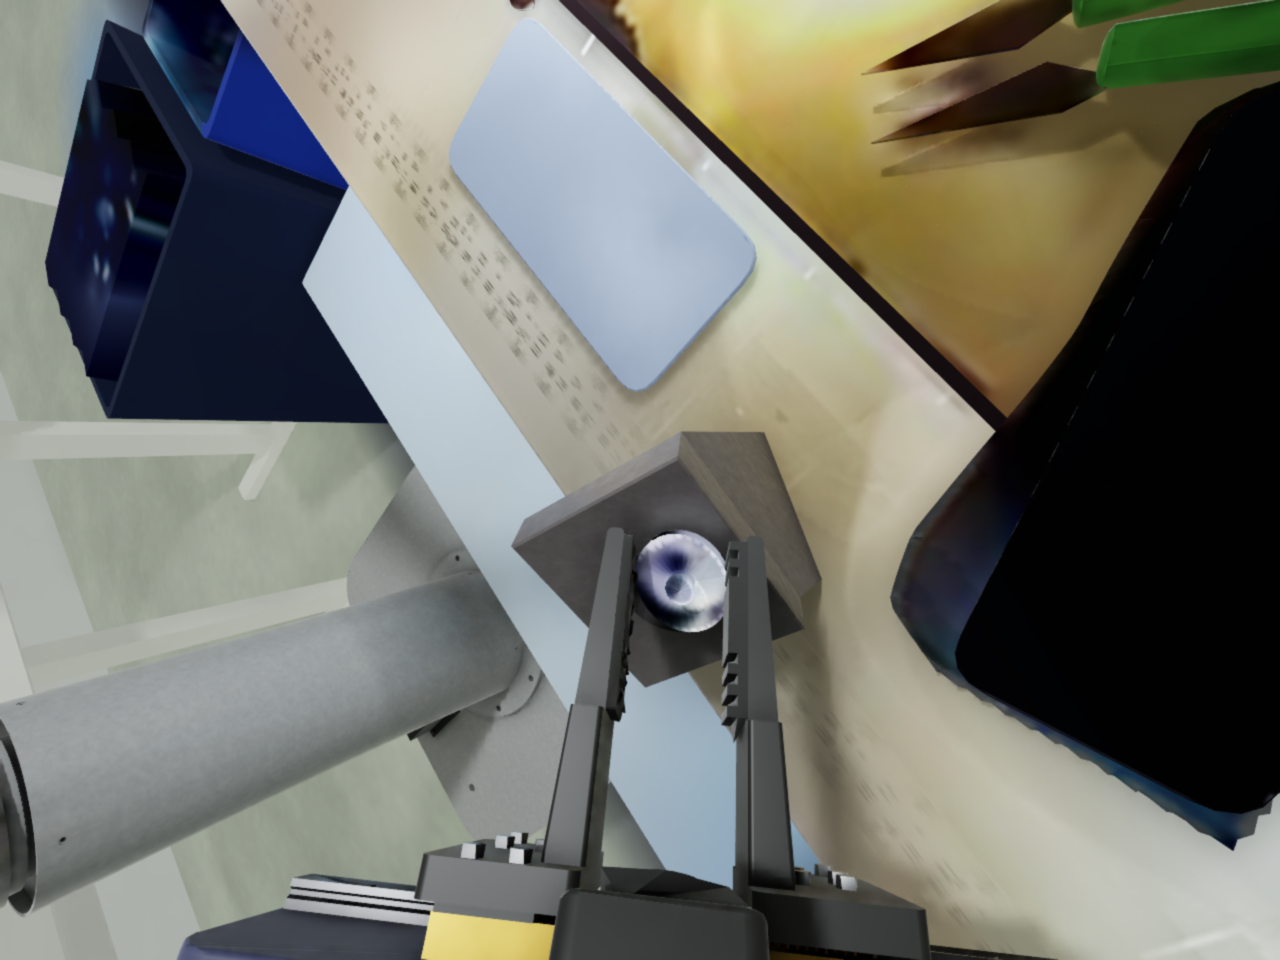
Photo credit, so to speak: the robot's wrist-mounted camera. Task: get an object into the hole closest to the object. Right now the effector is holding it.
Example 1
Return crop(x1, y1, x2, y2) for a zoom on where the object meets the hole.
crop(610, 390, 890, 670)
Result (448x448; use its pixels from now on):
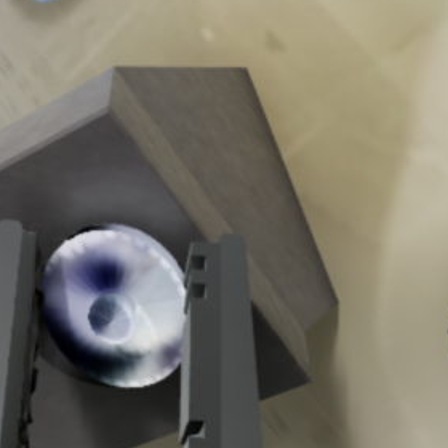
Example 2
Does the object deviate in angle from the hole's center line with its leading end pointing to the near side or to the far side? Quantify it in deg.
far side, 24 deg
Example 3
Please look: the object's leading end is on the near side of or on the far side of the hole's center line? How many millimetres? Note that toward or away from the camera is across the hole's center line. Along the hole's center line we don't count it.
near side, 11 mm
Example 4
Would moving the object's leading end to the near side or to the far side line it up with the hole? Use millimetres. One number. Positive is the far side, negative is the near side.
+11
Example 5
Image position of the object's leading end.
[120, 297]
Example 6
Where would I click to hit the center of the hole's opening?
[96, 325]
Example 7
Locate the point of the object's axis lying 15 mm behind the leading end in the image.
[117, 327]
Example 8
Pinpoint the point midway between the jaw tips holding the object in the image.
[118, 253]
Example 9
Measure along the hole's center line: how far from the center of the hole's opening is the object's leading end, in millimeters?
5 mm
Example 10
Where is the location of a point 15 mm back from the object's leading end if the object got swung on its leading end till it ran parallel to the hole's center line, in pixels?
[114, 366]
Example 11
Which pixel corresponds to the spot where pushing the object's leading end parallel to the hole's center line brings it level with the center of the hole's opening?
[122, 277]
